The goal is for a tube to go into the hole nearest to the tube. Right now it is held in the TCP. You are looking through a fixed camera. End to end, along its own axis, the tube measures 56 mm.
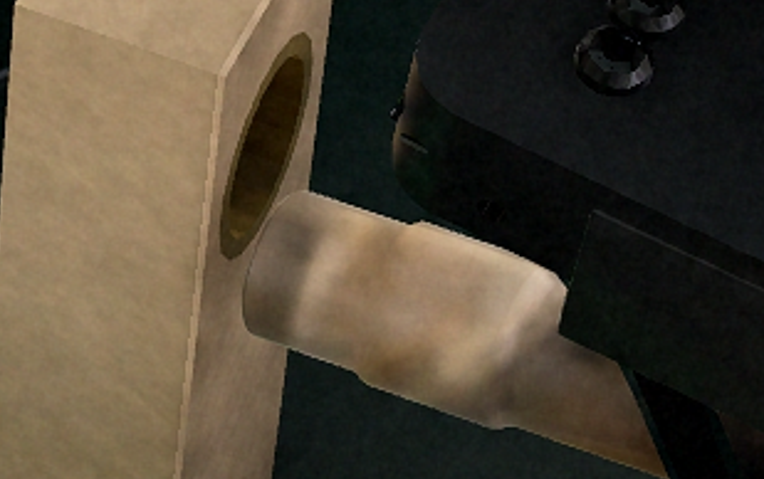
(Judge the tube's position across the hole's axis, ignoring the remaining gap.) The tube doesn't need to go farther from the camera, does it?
Yes, it does.
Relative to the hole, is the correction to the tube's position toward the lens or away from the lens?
Away from the lens
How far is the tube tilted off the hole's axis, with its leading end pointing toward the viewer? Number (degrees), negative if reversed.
-1
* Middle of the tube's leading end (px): (268, 259)
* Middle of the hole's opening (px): (266, 146)
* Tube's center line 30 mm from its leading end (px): (572, 366)
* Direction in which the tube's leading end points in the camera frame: [-0.92, -0.32, 0.24]
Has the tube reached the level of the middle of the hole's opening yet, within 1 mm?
No
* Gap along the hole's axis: 5.4 mm
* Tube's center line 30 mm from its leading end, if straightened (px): (573, 367)
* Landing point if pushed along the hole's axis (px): (213, 240)
